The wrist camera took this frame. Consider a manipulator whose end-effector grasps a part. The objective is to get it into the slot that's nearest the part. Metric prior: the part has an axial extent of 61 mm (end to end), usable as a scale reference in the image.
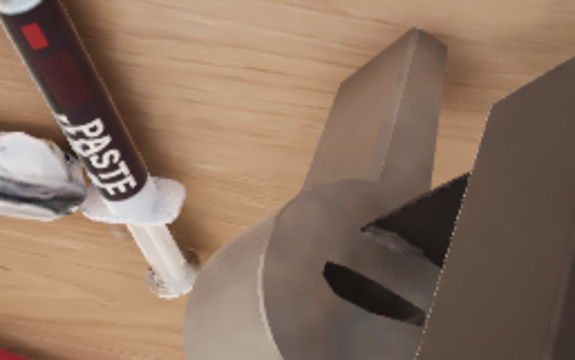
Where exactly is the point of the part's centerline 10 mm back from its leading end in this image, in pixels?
[436, 233]
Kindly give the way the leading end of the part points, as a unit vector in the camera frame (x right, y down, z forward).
[-0.56, 0.38, 0.74]
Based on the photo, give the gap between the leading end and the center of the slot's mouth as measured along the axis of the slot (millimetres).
3.5
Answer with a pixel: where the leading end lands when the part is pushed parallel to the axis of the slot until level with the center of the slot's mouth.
[385, 258]
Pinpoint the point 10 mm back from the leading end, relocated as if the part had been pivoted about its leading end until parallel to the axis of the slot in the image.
[437, 229]
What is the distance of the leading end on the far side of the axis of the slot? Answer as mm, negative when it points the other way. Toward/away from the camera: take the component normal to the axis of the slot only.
5.1
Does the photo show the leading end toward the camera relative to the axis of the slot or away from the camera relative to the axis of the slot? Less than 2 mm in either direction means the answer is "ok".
Away
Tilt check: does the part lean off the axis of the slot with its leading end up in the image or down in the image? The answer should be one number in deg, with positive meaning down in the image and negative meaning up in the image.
-2.5
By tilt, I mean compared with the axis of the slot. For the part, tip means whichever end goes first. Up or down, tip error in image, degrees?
Up 2.5°
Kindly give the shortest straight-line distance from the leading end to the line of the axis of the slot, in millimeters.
6.7
